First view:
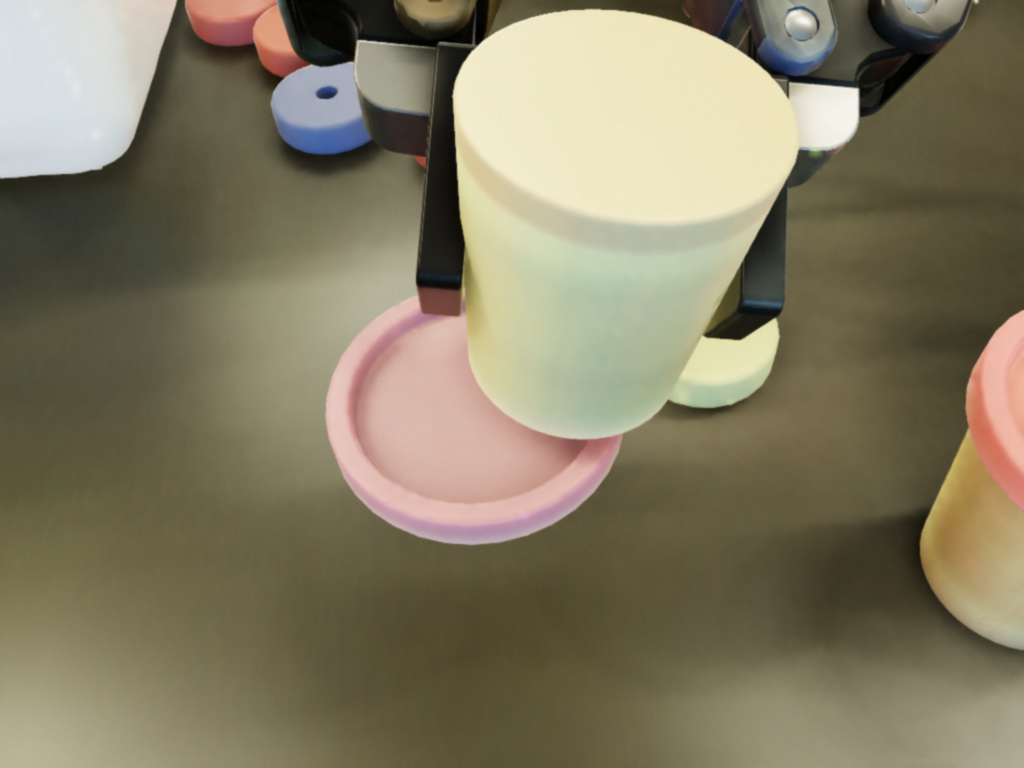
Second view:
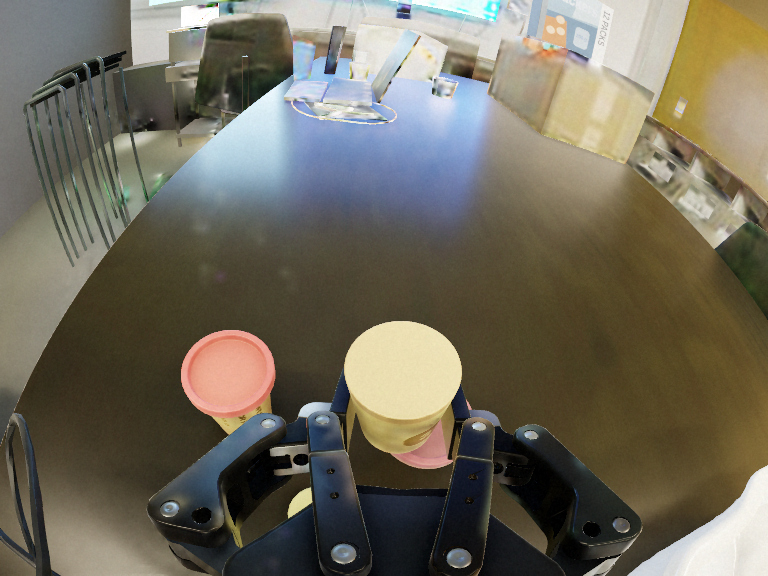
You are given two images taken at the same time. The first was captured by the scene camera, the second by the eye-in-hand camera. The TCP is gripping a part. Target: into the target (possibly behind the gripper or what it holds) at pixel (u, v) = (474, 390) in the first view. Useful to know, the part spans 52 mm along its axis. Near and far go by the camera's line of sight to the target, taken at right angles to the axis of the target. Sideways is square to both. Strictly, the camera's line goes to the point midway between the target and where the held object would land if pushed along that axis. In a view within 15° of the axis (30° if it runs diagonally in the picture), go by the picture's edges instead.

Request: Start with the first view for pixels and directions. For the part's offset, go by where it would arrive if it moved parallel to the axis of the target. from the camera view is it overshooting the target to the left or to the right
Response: to the right
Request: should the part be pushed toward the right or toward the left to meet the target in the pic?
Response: toward the left
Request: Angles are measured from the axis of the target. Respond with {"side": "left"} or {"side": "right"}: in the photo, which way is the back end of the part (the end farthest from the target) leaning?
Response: {"side": "right"}
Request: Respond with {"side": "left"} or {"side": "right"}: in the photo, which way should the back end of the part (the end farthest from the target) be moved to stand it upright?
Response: {"side": "left"}
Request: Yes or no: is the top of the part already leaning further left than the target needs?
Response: no
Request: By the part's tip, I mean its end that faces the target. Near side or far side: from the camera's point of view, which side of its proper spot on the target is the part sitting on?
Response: Far side
